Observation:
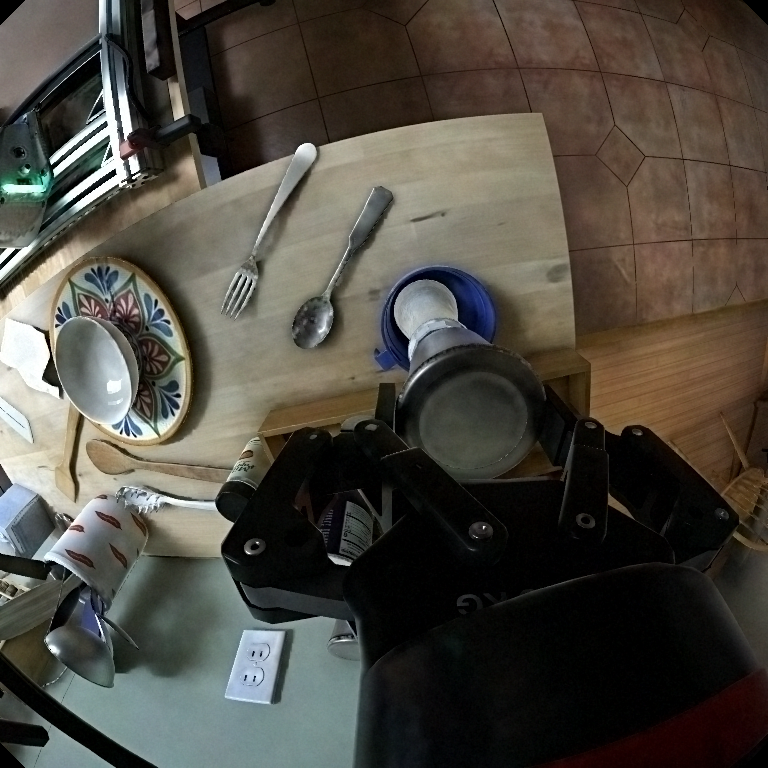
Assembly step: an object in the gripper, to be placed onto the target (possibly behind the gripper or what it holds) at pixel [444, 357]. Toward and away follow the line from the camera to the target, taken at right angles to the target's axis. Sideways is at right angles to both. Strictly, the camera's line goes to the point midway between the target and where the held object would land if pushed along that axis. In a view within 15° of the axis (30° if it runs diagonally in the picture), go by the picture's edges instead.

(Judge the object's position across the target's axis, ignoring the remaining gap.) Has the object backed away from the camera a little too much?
No
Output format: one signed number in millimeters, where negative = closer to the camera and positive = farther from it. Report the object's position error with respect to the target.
-7
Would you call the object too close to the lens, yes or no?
Yes
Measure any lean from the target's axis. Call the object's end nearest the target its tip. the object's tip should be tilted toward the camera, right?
yes
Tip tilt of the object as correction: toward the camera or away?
As correction, the tip should be tilted 2° toward the camera.
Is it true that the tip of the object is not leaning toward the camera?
Yes
